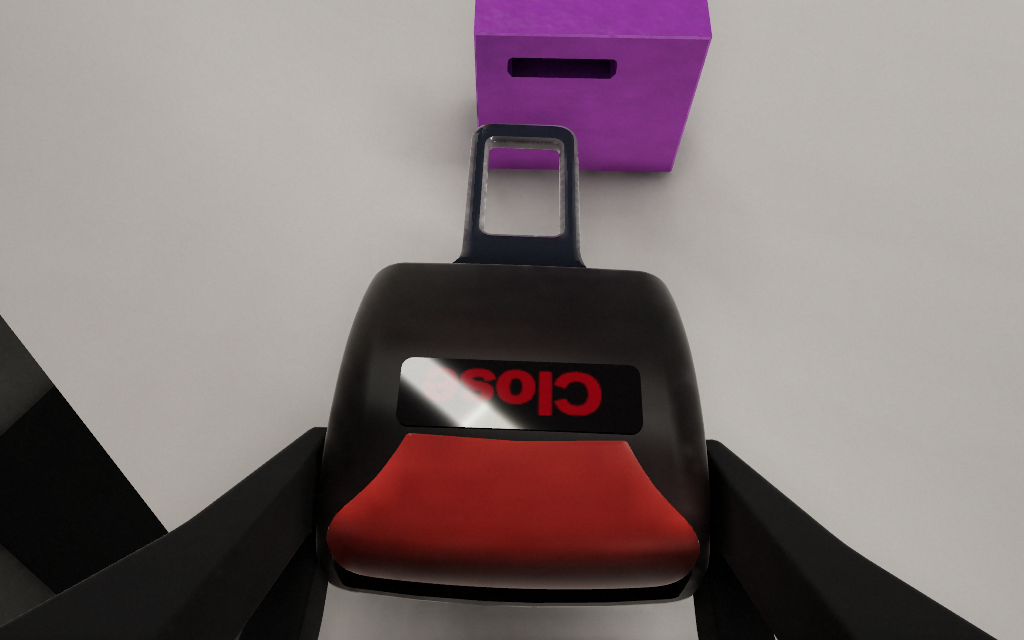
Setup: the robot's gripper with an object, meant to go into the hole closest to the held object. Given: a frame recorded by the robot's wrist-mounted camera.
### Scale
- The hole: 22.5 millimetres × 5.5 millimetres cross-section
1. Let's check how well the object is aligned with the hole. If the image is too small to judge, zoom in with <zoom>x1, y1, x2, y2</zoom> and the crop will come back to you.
<zoom>240, 0, 820, 580</zoom>
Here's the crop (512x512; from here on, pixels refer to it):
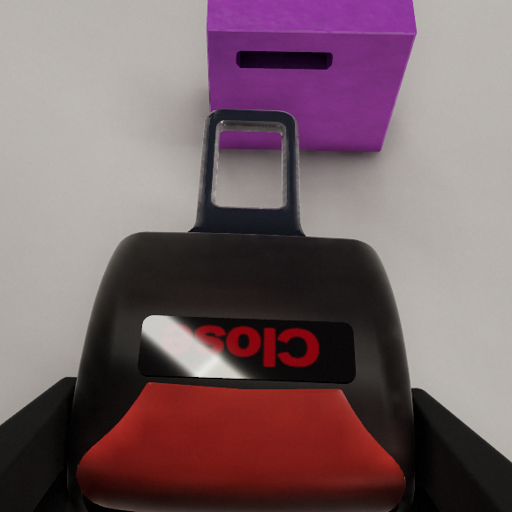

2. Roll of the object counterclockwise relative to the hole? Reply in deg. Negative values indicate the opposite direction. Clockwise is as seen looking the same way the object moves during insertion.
-0.3

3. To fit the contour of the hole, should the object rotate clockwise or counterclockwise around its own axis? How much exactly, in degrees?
counterclockwise, 0.3°

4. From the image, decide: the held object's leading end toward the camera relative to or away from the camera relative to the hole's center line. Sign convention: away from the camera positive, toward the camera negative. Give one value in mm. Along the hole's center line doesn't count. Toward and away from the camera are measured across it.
-4.6

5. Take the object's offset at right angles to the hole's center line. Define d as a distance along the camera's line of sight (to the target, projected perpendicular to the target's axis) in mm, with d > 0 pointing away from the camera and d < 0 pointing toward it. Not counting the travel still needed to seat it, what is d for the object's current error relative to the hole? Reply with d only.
-4.6

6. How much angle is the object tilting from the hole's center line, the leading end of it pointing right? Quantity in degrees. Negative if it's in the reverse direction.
0.6

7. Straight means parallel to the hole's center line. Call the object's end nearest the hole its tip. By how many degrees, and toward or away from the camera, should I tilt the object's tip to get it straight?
8.7 degrees, toward the camera.
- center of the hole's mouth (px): [284, 60]
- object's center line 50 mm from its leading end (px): [245, 305]
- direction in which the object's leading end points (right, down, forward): [0.03, -0.81, 0.58]
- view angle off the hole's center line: 45.9°
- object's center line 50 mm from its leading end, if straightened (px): [249, 326]
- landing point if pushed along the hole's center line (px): [252, 46]
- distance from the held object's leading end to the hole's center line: 8.7 mm
